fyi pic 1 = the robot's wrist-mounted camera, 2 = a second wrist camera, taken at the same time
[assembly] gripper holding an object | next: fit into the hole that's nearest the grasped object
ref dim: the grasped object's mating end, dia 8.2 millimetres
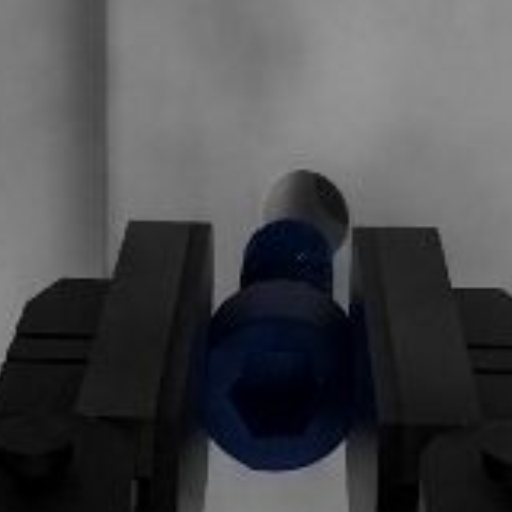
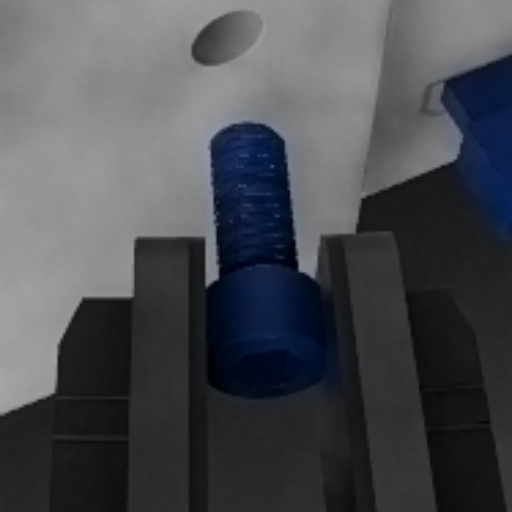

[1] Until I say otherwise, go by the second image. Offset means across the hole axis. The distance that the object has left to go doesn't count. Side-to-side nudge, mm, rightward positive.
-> 4 mm
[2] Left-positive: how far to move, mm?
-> -4 mm
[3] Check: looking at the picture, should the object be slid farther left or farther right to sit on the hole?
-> Farther right
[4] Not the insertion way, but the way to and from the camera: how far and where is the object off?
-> 2 mm too close to the camera
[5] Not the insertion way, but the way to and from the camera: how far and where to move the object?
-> 2 mm farther from the camera
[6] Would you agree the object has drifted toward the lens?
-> Yes
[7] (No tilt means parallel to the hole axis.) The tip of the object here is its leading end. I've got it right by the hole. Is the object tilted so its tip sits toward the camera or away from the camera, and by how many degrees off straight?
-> Tip away from the camera, 12°
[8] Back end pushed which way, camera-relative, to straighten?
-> Away from the camera.
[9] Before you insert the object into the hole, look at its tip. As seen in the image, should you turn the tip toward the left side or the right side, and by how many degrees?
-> The left side, 18 degrees
